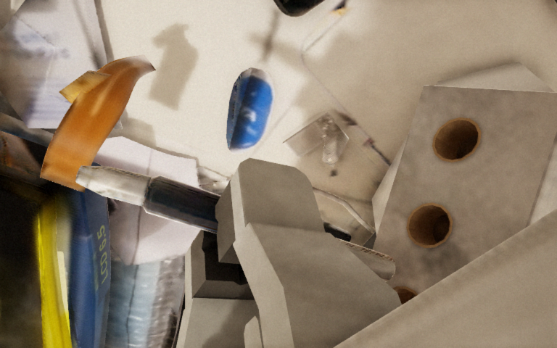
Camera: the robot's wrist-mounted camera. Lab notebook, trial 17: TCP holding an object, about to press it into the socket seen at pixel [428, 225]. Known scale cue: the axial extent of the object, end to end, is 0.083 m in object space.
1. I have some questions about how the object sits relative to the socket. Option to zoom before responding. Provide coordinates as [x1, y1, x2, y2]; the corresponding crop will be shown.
[300, 98, 550, 348]
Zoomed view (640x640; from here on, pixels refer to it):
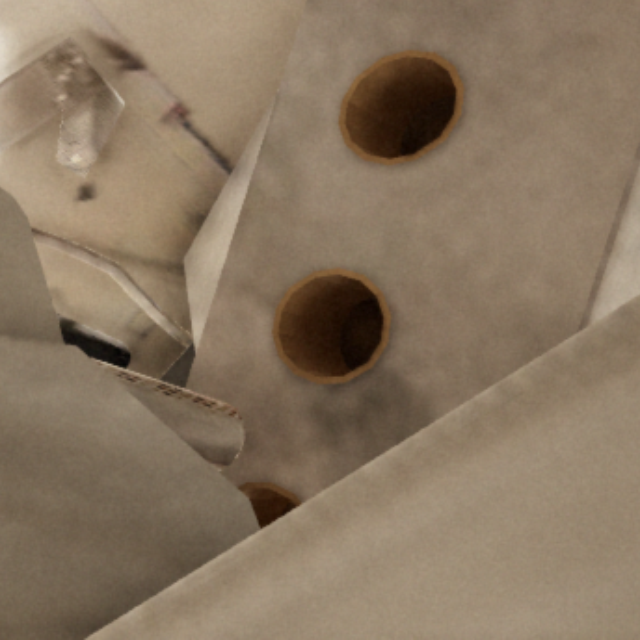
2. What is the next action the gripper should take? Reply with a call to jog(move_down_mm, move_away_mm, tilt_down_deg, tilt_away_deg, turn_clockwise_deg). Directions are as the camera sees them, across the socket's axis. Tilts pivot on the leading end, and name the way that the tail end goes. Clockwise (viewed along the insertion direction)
jog(-14.3, -3.8, 10, -24, 0)
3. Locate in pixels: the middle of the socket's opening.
x=329, y=325
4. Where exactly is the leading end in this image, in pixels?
x=228, y=440
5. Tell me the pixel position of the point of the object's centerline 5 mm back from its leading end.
x=190, y=428
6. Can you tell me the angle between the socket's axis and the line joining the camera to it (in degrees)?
25°
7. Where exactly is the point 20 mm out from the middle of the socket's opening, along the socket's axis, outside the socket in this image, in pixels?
x=244, y=306
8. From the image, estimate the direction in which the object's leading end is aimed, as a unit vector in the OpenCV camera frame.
[0.90, 0.33, 0.30]
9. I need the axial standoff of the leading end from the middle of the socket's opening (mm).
14 mm
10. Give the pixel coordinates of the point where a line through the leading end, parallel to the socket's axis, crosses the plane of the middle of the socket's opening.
x=289, y=442
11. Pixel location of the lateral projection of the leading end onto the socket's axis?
x=270, y=312
